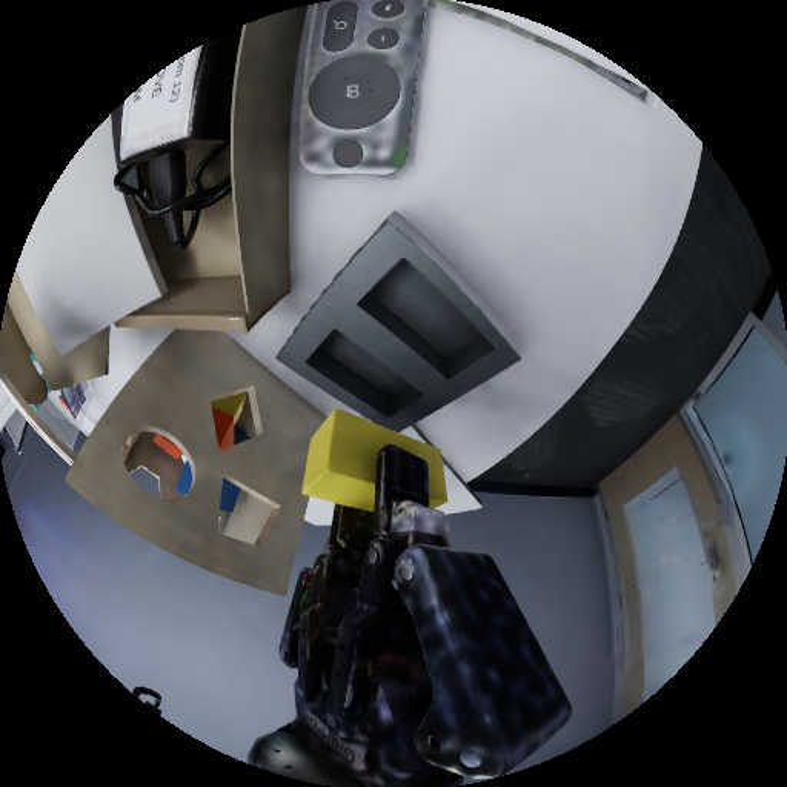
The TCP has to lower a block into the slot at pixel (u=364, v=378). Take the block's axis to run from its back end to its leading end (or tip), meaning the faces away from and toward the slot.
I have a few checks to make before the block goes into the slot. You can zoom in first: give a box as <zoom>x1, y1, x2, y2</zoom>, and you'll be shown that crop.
<zoom>280, 260, 520, 500</zoom>
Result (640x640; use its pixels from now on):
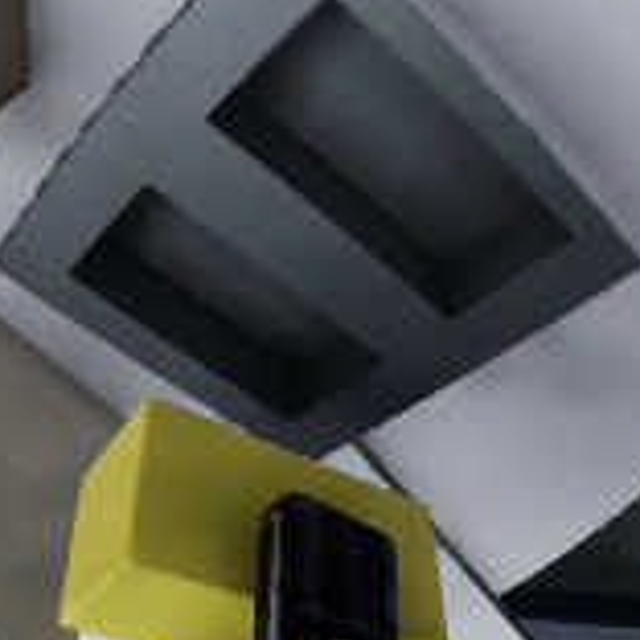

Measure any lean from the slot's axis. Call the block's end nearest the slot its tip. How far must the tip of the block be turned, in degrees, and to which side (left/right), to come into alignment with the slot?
7 degrees, right

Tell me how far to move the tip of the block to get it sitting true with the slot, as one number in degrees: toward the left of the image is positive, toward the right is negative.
-7°

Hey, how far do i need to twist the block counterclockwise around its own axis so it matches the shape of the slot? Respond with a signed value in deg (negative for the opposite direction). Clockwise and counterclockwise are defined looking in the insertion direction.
-7

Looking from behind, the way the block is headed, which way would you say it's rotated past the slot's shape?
Counterclockwise.

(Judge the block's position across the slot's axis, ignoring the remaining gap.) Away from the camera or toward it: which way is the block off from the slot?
away

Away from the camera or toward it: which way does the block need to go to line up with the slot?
toward

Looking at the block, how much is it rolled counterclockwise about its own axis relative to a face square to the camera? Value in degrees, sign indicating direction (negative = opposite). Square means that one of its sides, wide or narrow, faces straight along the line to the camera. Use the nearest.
-32

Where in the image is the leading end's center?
(260, 493)

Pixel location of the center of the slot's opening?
(226, 317)

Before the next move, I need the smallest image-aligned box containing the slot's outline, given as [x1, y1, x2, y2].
[66, 181, 386, 422]

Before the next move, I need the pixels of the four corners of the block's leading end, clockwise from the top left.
(149, 391), (431, 503), (341, 563), (82, 476)

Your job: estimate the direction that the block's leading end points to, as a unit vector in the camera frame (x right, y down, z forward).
[-0.02, -0.72, 0.69]

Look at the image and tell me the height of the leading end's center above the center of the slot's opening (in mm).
31.2 mm

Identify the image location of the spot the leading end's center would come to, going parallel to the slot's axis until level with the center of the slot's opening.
(281, 368)
